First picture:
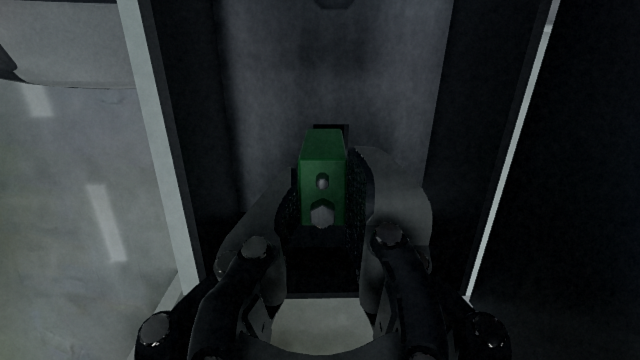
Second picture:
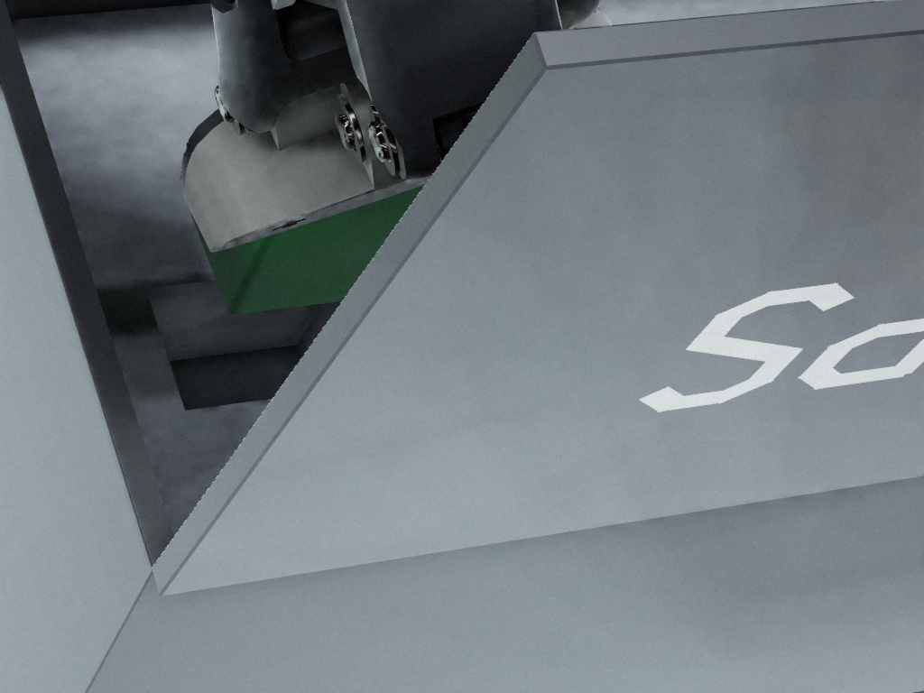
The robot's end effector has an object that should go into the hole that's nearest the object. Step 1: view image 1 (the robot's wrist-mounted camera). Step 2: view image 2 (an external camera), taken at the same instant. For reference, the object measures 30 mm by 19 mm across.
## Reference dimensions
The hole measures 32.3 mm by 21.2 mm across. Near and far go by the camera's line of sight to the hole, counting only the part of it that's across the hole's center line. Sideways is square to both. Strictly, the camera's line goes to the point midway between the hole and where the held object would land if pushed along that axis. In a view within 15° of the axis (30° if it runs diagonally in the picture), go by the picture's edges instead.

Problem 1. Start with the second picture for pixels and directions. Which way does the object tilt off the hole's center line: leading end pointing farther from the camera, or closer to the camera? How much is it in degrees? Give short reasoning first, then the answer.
Leading end at (300, 255)
10 mm back along its center line: (320, 215)
If it were straight, that would be at (319, 218)
The difference has a component of 3.2 px farther from the camera
At about 5.51 px/mm, that's 3.2 / 5.51 = 0.6 mm
Its back end leans asin(0.6 / 10) = 3° that way, so its leading end points closer to the camera
So: closer, 3°
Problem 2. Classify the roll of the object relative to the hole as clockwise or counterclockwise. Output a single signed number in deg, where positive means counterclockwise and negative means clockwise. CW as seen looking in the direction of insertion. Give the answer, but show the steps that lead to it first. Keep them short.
Across its leading end, its midline runs from (206, 266) to (391, 244)
Matched to the hole, that would run from (206, 264) to (391, 245)
So it's rolled about 1° counterclockwise
So: 1
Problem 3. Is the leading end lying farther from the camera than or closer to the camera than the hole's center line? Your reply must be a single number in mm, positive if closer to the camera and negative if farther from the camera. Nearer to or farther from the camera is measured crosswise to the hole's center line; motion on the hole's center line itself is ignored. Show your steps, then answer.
The second picture: leading end at (300, 255), hole at (264, 336)
The first picture: leading end at (324, 154), hole at (330, 150)
Let g be the gap along the axis, d the offset away from the second picture's camera, and s the offset to the right in the second picture
s ≈ -1.1 mm
In the second picture it looks 13.0 mm out along the axis: 0.58 g + 0.82 d = 13.0
In the first picture it looks 1.8 mm out along the axis: 0.33 g - 0.75 d - 0.57 s = 1.8
Solving: g = 15.2 mm, d = 5.1 mm
So: -5.1
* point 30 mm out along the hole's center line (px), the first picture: (334, 169)
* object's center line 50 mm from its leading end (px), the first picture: (322, 194)
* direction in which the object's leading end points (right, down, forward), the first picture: [0.02, -0.40, 0.92]
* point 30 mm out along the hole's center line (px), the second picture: (322, 229)
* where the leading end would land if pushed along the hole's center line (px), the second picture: (271, 308)
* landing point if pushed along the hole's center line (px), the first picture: (323, 146)
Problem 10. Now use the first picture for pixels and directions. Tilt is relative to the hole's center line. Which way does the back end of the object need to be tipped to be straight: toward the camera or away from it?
The back end needs to be tipped away from the camera.
